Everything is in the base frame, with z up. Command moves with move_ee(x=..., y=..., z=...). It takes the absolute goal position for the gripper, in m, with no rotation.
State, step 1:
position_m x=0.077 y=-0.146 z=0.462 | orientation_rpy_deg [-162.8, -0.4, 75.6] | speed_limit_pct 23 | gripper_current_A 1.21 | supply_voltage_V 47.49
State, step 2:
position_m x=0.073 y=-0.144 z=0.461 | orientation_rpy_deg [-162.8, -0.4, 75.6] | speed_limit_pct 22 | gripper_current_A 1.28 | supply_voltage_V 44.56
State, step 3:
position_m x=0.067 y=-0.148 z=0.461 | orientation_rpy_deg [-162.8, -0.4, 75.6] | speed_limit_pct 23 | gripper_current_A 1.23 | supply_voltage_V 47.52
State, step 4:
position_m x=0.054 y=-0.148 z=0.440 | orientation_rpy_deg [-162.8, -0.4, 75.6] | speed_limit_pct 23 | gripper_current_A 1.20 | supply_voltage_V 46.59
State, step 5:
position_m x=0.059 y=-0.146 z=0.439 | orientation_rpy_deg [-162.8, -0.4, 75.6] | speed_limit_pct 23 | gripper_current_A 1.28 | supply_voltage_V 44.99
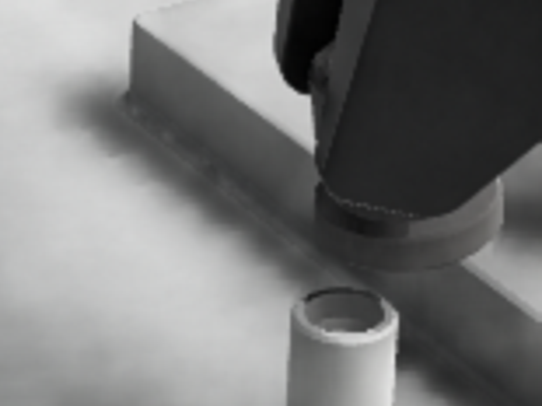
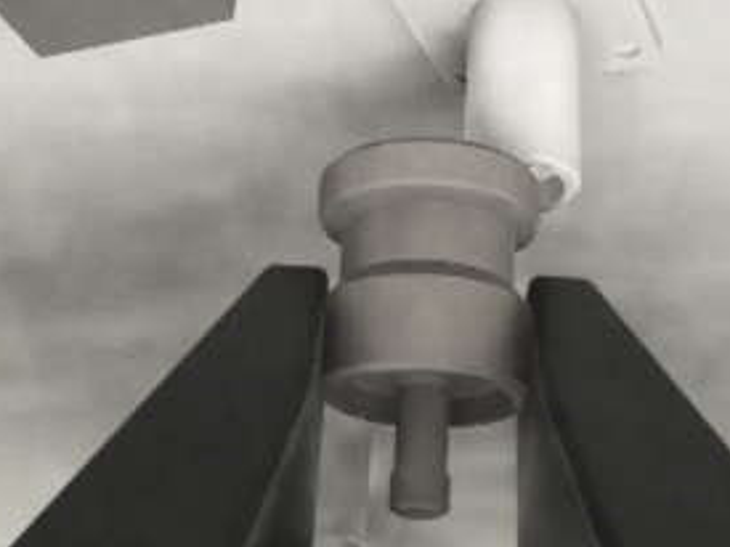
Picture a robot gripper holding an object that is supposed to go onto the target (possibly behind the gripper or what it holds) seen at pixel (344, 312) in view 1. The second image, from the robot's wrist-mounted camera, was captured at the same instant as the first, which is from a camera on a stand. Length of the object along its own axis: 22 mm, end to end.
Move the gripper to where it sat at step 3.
move_ee(x=0.067, y=-0.148, z=0.461)
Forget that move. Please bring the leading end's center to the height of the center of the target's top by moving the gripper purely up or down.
move_ee(x=0.059, y=-0.146, z=0.435)
